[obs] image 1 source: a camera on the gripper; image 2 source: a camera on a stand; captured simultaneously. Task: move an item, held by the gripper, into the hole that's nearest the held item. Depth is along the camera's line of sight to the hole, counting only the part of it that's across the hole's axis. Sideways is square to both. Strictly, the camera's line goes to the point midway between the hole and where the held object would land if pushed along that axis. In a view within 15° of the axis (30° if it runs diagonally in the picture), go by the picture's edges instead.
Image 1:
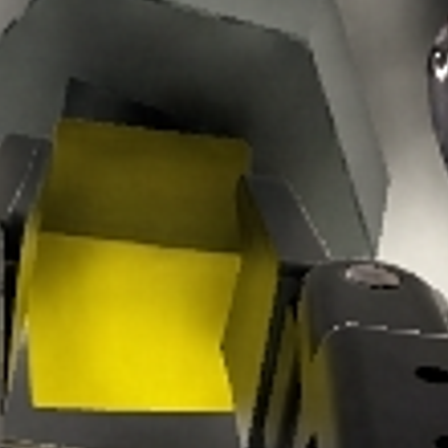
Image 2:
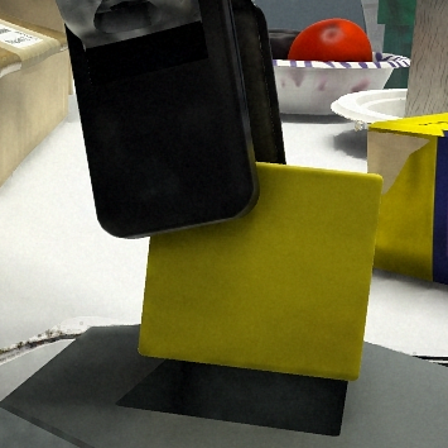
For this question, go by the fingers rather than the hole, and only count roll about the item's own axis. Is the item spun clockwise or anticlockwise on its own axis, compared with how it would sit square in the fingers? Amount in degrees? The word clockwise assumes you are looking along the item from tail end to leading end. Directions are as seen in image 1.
8° anticlockwise

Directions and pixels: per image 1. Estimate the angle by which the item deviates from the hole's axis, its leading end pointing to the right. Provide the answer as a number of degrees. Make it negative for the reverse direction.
-12

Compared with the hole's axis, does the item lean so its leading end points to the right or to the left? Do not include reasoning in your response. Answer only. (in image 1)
Left

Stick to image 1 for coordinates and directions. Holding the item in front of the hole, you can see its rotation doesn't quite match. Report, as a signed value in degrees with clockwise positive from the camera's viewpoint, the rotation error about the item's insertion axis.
-9 degrees

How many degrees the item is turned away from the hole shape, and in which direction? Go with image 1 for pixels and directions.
9° counterclockwise

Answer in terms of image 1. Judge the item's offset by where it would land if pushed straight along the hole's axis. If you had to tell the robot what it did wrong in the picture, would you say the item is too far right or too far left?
I'd say it's too far right.

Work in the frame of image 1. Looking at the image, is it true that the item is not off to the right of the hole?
No

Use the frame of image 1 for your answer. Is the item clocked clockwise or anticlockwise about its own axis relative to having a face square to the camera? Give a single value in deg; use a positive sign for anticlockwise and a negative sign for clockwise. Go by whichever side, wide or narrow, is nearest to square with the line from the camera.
6

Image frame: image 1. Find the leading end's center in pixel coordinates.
(151, 211)

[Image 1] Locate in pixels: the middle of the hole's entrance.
(139, 194)

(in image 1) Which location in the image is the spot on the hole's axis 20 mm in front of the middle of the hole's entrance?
(97, 261)

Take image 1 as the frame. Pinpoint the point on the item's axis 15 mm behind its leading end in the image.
(142, 270)

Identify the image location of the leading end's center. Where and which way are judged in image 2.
(250, 356)

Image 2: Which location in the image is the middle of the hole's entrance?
(245, 385)

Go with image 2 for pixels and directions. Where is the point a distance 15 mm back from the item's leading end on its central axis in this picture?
(262, 258)

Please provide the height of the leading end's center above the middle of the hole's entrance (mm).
3.7

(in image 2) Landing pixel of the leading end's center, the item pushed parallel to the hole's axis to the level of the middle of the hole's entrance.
(249, 379)

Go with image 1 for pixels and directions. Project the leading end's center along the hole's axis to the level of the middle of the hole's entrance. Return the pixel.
(158, 199)

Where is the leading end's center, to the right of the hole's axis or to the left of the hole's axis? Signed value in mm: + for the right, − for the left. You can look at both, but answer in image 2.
0.6

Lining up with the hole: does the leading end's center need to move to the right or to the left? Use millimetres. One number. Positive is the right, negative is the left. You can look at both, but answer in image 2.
-0.6

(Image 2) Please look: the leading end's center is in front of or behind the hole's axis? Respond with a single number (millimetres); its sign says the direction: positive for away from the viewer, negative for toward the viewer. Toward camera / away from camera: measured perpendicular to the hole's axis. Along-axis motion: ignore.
2.9

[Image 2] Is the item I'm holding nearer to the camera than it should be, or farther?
It's farther than it should be.
